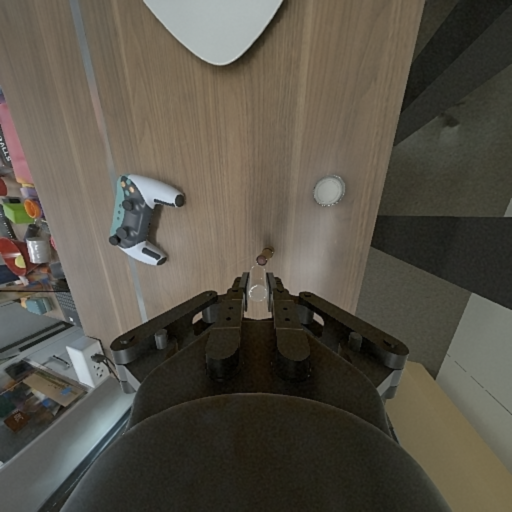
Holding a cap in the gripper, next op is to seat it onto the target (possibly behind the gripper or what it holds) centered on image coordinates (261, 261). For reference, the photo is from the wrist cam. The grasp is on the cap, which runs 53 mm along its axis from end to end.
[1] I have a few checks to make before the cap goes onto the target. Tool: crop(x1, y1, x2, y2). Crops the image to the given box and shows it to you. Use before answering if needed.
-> crop(220, 210, 320, 310)
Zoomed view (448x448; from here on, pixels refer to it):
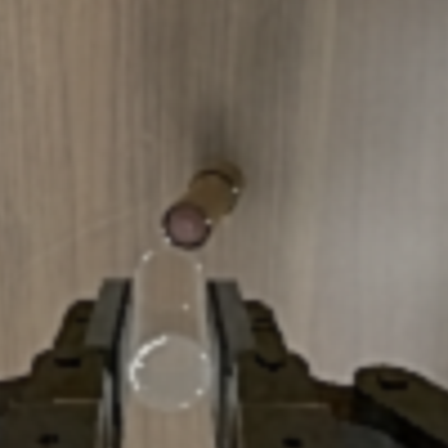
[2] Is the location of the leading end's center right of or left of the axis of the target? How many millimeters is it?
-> 0 mm
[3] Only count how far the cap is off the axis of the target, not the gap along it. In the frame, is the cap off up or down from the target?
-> down
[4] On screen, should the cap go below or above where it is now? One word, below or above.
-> above
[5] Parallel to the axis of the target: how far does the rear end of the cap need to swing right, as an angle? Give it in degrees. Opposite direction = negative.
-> -15
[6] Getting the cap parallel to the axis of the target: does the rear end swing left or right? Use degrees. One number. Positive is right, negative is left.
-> -15
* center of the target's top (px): (183, 229)
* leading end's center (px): (168, 277)
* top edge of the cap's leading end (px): (168, 245)
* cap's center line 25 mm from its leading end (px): (169, 315)
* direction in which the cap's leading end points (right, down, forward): [0.01, -0.26, 0.96]
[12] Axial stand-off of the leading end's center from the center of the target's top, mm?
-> Unclear at this size: roughly 8 to 29 mm. A closer look would settle it.
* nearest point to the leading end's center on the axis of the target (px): (167, 250)
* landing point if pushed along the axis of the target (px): (184, 254)
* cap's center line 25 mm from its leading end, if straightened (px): (142, 313)
